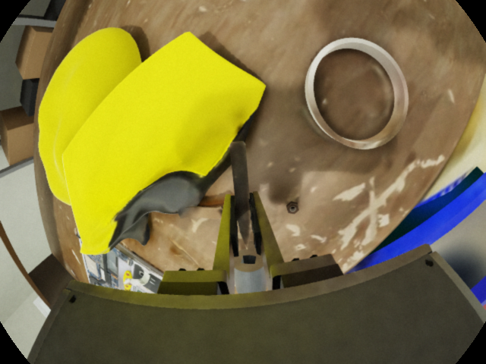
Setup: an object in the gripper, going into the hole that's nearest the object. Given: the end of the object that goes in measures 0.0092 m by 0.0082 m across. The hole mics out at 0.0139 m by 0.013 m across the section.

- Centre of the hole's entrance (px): (248, 259)
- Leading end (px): (246, 245)
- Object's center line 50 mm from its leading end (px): (243, 209)
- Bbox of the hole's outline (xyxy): [241, 255, 256, 263]
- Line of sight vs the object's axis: 34°
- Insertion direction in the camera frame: [0.08, 0.93, 0.35]
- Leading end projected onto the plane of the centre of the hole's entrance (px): (248, 258)

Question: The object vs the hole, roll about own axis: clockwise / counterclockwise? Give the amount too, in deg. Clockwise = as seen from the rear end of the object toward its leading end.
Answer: Can't tell exactly from this view: somewhere between 16° clockwise and 22° counterclockwise. I'd look again from closer, or from another side.

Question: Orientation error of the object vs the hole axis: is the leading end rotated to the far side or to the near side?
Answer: Far side

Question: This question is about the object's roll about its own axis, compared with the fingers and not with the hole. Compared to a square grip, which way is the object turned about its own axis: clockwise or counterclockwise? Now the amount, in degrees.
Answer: Unclear from this view: probably between 17° clockwise and 21° counterclockwise. A closer look or another angle would help.

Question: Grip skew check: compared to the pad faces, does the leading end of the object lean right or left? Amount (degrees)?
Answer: Left, 1°
